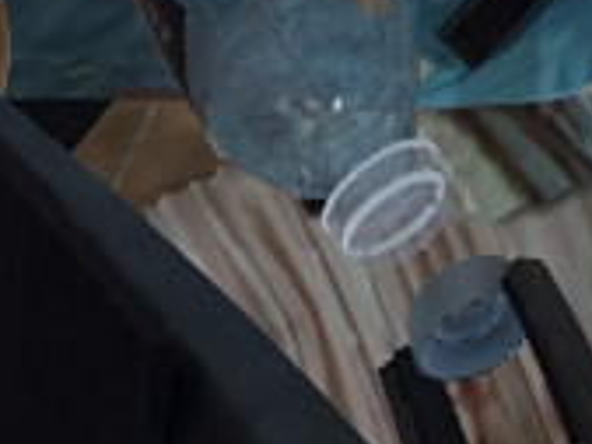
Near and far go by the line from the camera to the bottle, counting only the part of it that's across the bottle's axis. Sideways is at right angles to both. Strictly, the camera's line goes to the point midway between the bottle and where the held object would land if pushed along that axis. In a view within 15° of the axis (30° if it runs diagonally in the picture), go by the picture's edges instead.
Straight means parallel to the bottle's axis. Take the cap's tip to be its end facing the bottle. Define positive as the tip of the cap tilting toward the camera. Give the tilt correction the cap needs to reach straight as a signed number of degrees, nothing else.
17

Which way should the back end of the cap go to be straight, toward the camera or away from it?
Away from the camera, by 17°.

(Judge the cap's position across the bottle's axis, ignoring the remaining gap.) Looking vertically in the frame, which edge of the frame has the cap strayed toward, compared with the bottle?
The top edge

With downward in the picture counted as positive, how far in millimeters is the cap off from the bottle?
-6.6 mm

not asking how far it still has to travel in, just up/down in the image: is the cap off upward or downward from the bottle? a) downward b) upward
b
